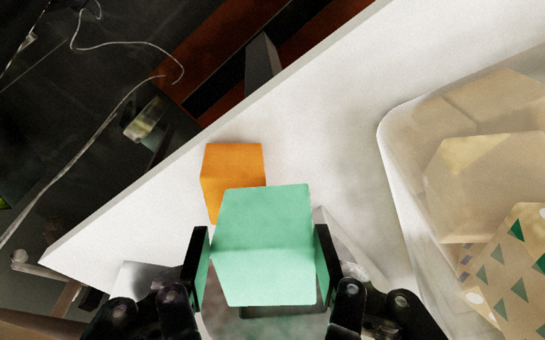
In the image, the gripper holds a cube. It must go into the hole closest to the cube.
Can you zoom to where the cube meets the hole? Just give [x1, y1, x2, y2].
[170, 140, 370, 340]
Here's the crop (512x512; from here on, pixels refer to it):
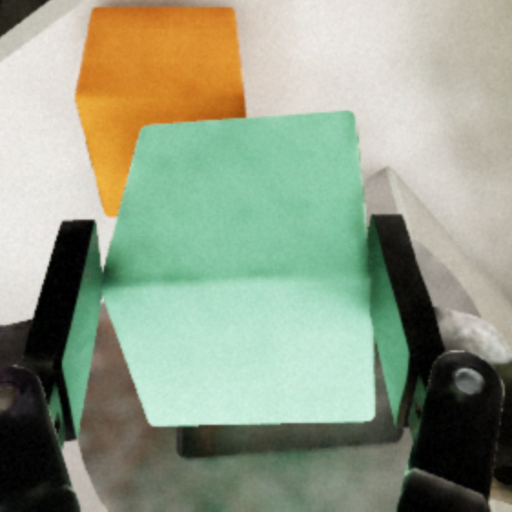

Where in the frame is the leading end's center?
(264, 333)

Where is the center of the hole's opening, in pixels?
(282, 353)

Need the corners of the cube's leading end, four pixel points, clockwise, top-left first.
(177, 262), (361, 253), (374, 424), (148, 428)

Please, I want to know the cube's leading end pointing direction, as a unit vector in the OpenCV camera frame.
[0.14, 0.79, 0.60]

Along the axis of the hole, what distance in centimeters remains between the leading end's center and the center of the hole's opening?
1.93 cm

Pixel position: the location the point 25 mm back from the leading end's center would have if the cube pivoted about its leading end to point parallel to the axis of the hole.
(258, 280)

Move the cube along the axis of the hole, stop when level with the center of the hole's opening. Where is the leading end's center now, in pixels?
(268, 369)

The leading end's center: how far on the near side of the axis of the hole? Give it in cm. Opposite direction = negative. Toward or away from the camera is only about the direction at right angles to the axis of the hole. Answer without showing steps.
0.49

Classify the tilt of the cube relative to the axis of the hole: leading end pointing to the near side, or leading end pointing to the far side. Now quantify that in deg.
1 deg to the near side

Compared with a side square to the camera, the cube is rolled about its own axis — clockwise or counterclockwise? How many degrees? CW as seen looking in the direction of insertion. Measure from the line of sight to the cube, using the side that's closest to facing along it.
14 deg clockwise

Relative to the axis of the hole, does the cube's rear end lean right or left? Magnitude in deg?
4 deg left

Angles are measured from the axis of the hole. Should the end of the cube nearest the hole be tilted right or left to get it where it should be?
left

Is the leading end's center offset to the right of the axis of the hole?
no

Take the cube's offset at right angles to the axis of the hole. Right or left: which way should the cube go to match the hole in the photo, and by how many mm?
Right, 5.0 mm

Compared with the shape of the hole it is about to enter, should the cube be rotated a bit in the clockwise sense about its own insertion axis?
No
